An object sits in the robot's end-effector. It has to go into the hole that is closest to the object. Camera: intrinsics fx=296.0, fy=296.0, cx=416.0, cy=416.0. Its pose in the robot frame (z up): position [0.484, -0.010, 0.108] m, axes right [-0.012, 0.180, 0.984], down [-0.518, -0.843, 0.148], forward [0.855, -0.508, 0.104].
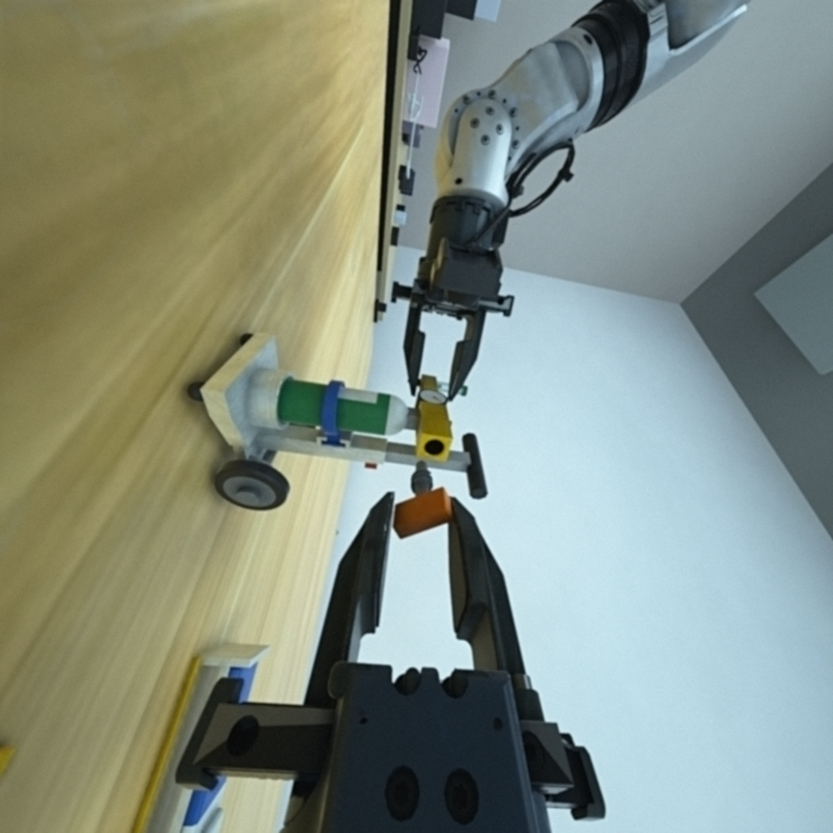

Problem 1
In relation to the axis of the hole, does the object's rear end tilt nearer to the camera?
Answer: yes

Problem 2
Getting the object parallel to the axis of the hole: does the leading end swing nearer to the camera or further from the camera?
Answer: nearer

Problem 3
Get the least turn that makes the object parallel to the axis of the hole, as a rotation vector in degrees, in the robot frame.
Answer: [0, 2, 9]

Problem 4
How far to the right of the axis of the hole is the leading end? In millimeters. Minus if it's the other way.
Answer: -8.4

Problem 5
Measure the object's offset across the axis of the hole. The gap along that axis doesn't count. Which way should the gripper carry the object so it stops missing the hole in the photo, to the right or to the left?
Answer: It should carry it to the right.

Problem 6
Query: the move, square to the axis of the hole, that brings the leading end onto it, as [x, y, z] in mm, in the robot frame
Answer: [-0.1, 1.6, 8.2]

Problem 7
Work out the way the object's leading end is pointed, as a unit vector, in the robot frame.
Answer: [0.99, -0.15, 0.05]

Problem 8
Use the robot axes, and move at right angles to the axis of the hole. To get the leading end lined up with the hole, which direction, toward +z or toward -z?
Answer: +z
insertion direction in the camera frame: [0.00, -0.52, 0.86]
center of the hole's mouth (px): (434, 448)
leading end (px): (421, 462)
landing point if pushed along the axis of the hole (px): (421, 448)
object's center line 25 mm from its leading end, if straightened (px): (422, 493)
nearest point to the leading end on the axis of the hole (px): (435, 461)
